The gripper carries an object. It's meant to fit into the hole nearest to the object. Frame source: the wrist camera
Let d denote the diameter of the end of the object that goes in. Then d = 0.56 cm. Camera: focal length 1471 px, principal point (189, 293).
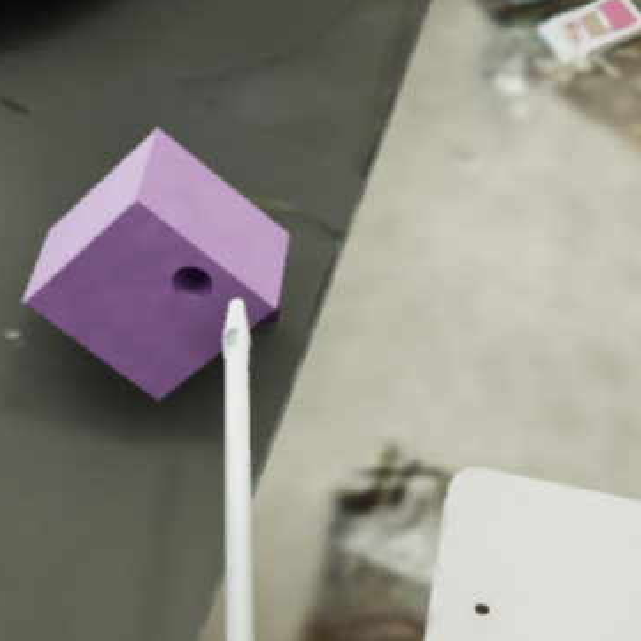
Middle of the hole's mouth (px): (192, 282)
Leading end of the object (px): (236, 304)
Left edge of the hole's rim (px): (171, 278)
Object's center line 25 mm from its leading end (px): (238, 385)
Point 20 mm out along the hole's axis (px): (177, 343)
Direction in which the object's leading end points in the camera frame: [0.02, -0.61, 0.79]
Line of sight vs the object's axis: 38°
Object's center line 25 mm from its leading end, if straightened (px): (220, 385)
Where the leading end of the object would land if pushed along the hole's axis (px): (242, 278)
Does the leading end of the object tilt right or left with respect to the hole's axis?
Left
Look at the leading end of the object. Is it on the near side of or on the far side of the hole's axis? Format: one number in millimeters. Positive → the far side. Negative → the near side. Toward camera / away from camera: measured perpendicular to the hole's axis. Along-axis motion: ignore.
-4.1
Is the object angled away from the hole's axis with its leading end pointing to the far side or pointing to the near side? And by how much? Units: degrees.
2° to the far side
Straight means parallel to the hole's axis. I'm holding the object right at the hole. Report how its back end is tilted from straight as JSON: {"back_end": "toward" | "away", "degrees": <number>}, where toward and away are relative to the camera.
{"back_end": "toward", "degrees": 2}
